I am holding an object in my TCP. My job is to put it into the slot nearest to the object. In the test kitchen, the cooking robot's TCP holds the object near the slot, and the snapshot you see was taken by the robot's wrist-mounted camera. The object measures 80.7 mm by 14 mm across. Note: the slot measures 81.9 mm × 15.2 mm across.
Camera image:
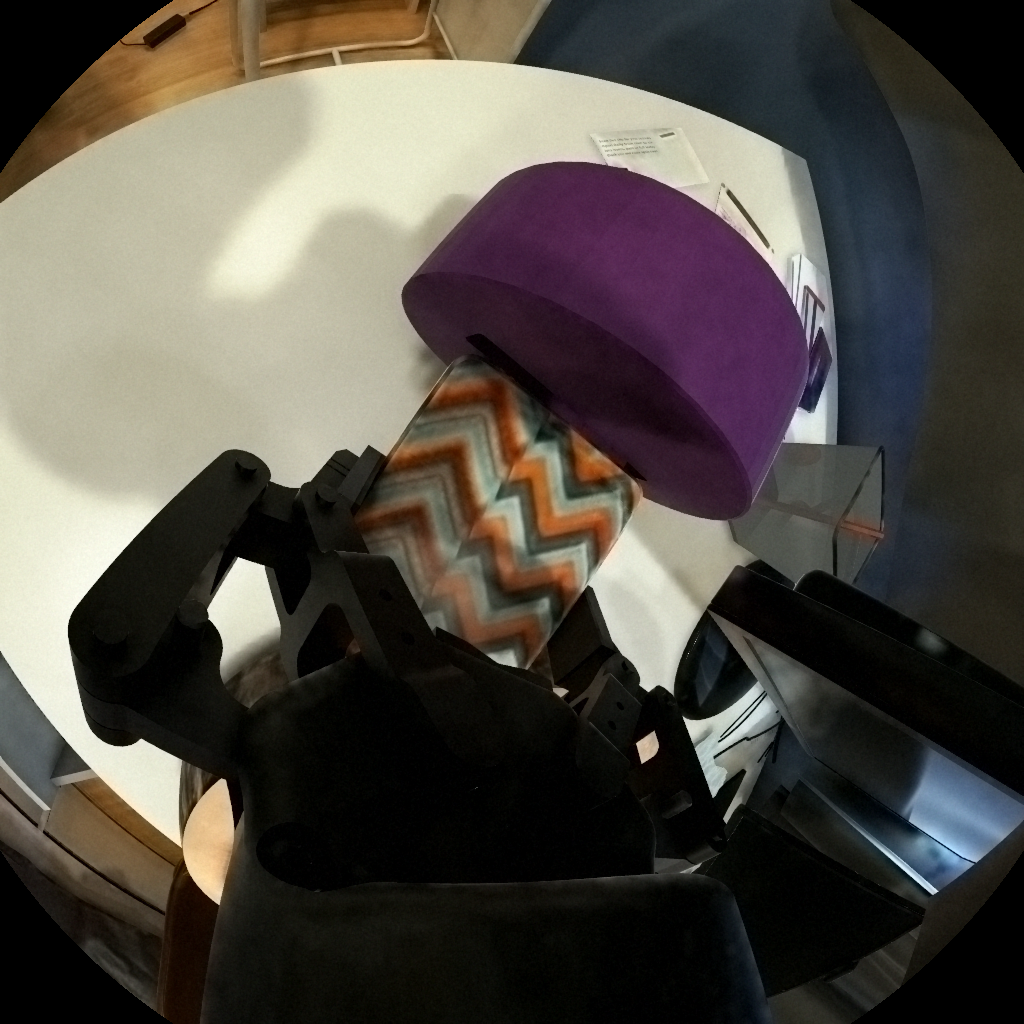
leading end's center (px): (560, 421)
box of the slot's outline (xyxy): [463, 332, 648, 482]
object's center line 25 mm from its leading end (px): (519, 482)
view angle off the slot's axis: 75°
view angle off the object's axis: 76°
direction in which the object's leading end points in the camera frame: [0.56, -0.83, 0.00]
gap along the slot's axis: 2.5 mm
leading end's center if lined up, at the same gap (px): (561, 420)
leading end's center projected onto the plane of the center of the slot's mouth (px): (564, 415)
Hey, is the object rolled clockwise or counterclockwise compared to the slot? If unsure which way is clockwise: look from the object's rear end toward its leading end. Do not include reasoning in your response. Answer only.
counterclockwise
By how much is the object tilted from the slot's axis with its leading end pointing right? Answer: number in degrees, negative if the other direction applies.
1
